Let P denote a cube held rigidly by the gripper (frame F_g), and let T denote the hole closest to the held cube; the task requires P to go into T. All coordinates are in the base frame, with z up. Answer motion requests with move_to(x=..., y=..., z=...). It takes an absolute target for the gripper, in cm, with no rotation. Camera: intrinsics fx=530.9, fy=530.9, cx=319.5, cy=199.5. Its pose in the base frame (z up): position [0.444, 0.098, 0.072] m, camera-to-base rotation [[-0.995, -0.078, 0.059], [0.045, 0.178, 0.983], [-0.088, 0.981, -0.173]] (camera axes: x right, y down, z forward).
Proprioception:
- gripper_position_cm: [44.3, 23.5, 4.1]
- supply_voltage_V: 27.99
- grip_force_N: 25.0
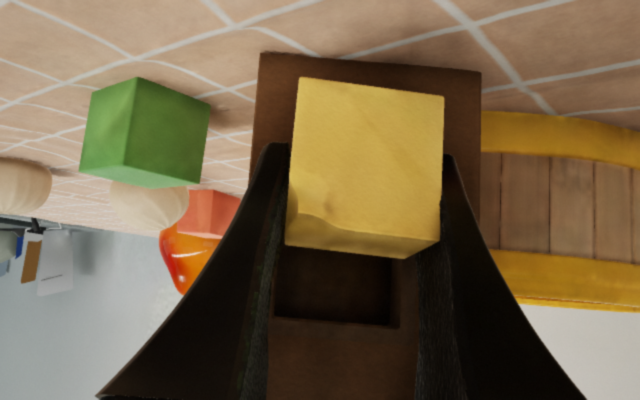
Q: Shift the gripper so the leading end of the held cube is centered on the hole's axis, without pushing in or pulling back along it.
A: move_to(x=44.4, y=23.5, z=6.0)
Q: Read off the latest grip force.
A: 25.0 N
